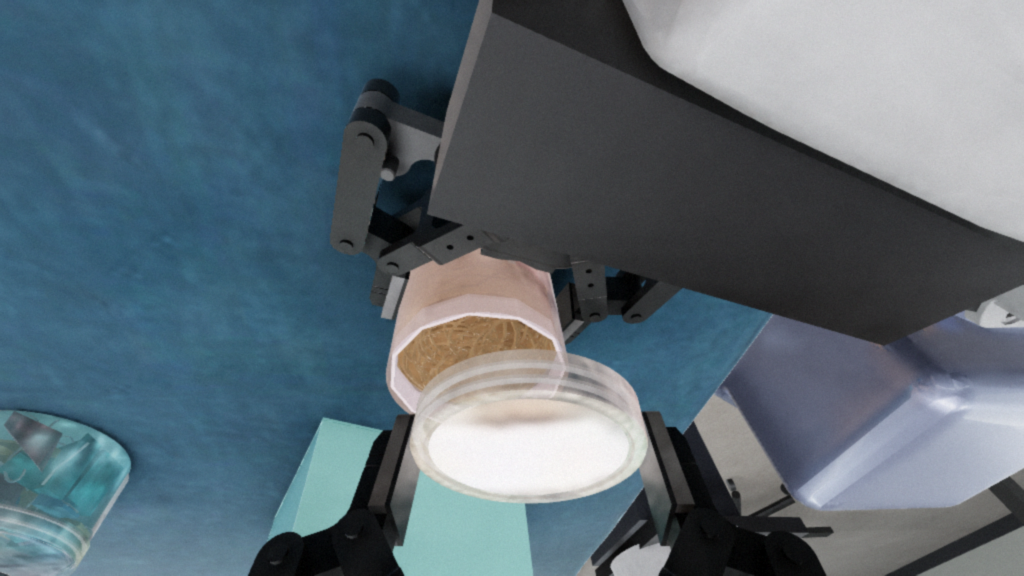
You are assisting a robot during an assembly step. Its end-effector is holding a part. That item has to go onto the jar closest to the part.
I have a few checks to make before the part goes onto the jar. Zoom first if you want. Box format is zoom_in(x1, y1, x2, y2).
zoom_in(370, 150, 780, 560)
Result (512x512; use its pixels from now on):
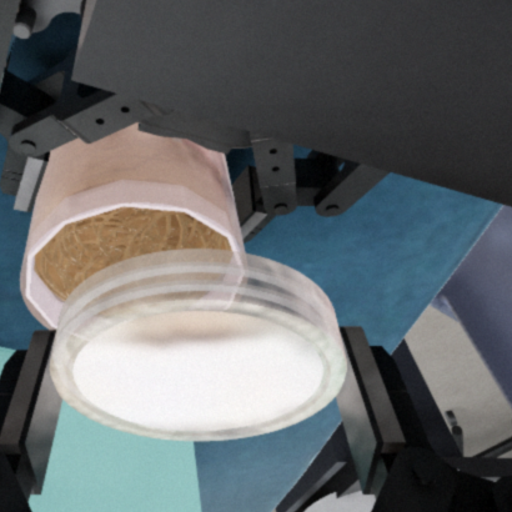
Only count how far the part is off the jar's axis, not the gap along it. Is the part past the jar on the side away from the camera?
No
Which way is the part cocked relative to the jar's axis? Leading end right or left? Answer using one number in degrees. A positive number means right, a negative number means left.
6
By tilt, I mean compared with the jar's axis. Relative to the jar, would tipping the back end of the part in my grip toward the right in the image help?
Yes
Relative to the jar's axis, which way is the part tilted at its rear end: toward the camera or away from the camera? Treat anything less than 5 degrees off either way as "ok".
ok
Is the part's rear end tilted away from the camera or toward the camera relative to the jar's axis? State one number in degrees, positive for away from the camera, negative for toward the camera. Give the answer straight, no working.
3
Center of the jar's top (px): [133, 284]
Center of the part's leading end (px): [196, 336]
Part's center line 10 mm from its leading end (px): [197, 367]
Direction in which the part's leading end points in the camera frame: [0.01, -0.67, 0.74]
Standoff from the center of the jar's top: 26 mm
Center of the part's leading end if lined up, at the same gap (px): [135, 350]
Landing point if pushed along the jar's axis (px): [187, 271]
